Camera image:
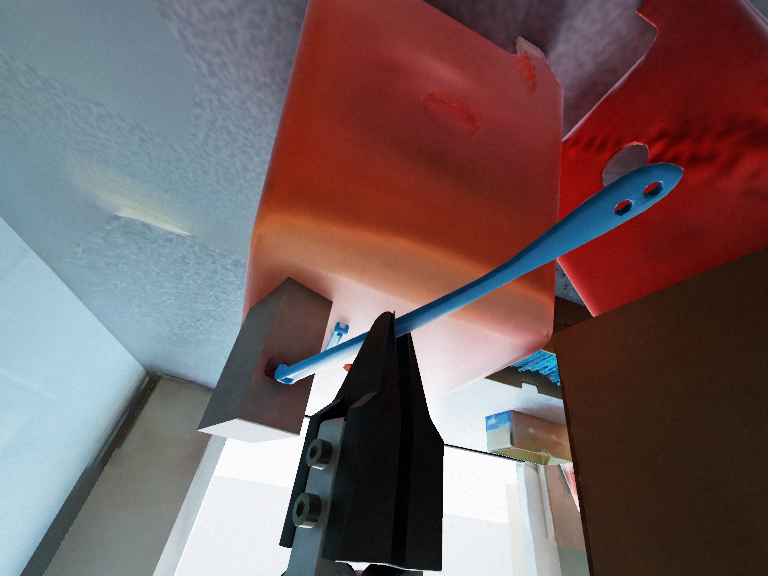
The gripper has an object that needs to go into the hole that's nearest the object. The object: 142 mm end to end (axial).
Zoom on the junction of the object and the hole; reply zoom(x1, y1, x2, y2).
zoom(240, 340, 340, 440)
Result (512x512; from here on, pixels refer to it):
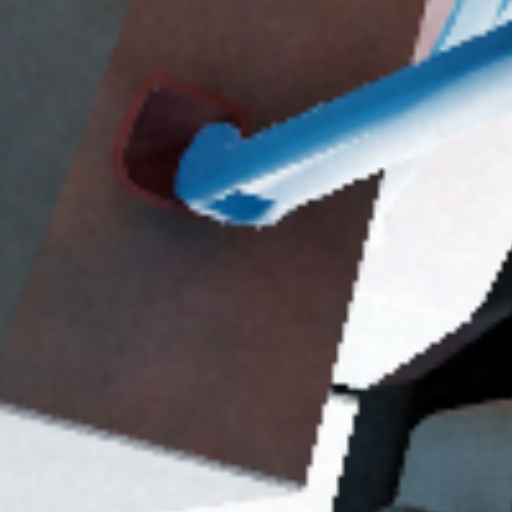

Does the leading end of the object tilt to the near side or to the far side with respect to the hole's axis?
Near side

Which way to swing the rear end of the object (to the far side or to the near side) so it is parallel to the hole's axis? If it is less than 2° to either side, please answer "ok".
Near side

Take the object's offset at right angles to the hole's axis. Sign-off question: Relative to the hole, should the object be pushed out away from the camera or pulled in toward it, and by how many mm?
In toward the camera, 1 mm

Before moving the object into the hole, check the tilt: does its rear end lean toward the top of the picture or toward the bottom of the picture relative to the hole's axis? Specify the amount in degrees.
Up, 3°

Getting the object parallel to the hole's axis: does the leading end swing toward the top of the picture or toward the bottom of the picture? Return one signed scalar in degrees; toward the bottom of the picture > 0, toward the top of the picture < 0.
-3
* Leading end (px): [215, 187]
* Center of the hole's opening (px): [182, 148]
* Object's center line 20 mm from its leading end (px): [352, 115]
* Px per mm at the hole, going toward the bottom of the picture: 11.7
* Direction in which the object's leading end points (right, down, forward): [-0.72, 0.44, 0.54]
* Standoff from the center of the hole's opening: 1 mm
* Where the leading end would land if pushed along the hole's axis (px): [208, 190]
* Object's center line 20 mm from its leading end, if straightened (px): [335, 137]
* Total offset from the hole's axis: 4 mm
